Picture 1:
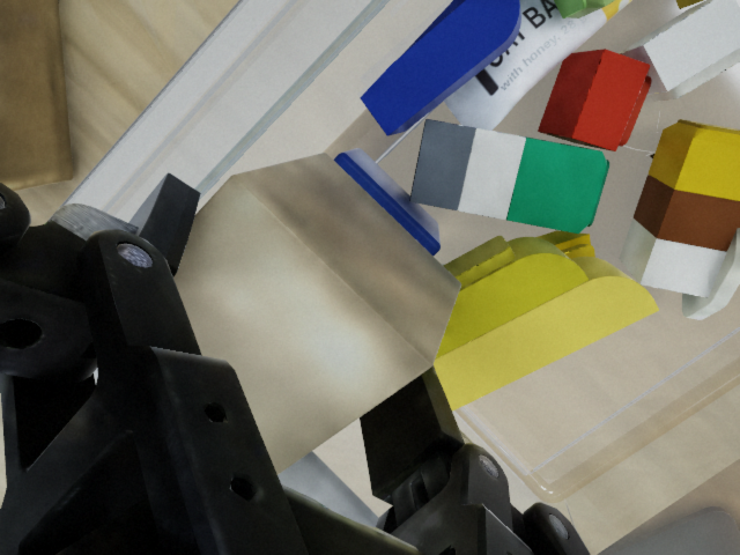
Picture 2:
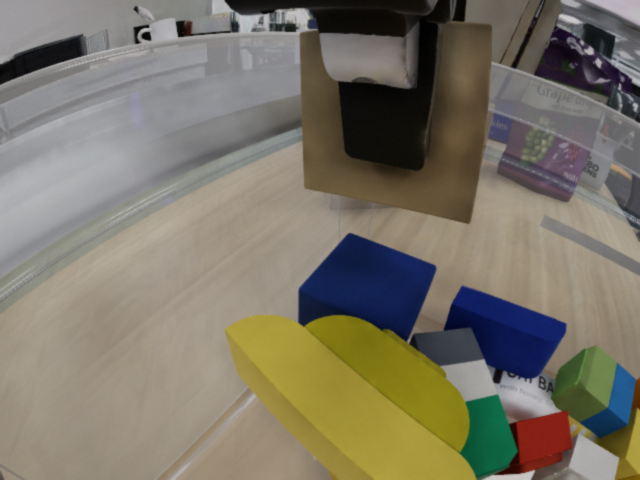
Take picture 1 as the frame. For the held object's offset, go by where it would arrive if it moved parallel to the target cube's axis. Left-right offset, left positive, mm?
-1.2 mm

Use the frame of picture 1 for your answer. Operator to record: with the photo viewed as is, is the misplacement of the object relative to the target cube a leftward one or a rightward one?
Rightward

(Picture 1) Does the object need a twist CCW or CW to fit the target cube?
It needs a 4° twist CCW.

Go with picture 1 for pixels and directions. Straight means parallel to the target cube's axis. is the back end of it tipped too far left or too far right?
left

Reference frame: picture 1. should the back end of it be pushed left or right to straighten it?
right

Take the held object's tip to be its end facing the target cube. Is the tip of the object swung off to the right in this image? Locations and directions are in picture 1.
Yes.

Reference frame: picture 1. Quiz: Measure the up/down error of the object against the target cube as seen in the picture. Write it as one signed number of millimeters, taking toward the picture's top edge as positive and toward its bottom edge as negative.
+2.1 mm

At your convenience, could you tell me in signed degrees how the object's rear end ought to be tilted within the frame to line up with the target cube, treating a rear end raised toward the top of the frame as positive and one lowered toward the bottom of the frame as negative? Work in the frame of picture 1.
+4°
